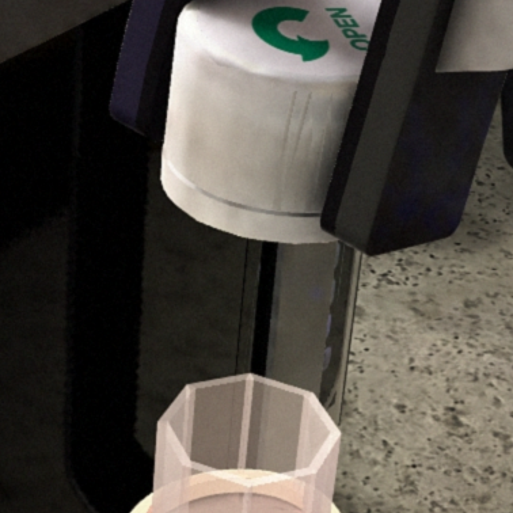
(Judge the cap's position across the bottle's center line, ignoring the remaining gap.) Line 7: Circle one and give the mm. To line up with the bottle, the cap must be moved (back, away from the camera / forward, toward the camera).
Forward, toward the camera, 2 mm
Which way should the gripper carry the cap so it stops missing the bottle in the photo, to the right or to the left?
It should carry it to the left.
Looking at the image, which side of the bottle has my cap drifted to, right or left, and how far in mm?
Right, 1 mm
